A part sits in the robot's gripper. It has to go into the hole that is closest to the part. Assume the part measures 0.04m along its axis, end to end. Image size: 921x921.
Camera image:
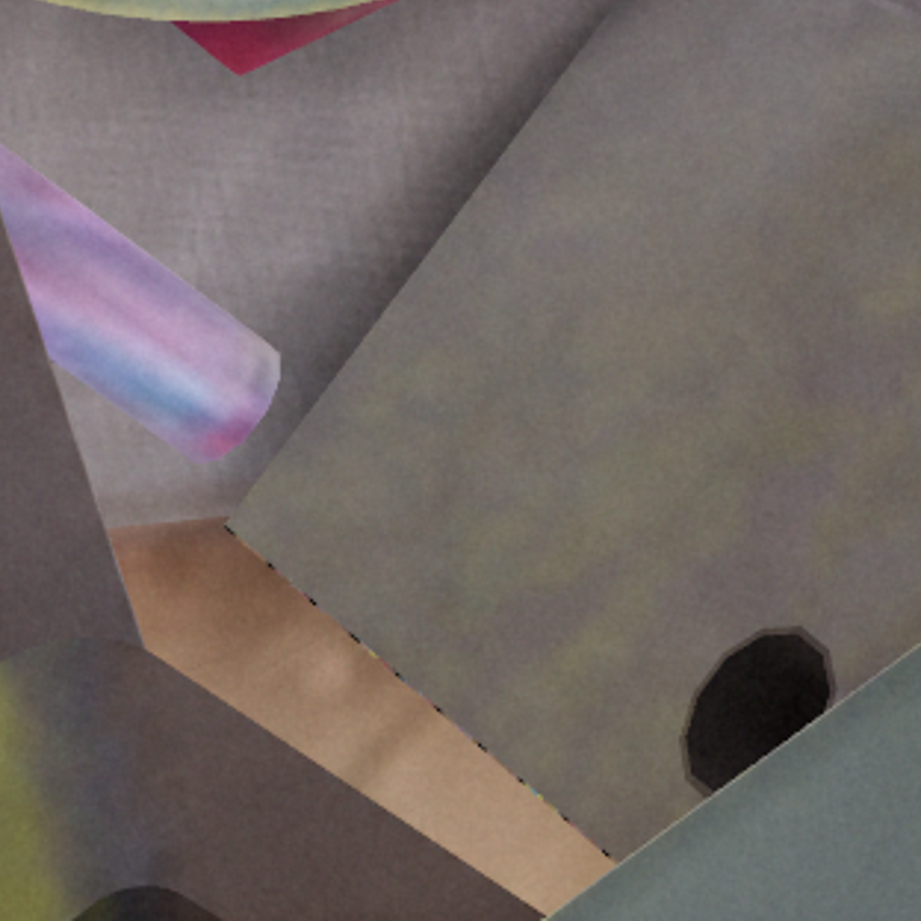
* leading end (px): [232, 403]
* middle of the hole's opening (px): [756, 715]
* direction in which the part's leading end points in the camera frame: [0.75, 0.55, 0.37]
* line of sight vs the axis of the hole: 48°
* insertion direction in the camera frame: [0.74, 0.55, 0.39]
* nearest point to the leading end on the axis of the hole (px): [223, 319]
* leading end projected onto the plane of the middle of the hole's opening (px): [775, 800]
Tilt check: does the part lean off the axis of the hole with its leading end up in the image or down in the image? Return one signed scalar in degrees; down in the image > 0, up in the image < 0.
0
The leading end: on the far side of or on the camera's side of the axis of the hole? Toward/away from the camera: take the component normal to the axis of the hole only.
camera's side
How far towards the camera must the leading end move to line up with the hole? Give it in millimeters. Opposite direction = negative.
-4.2
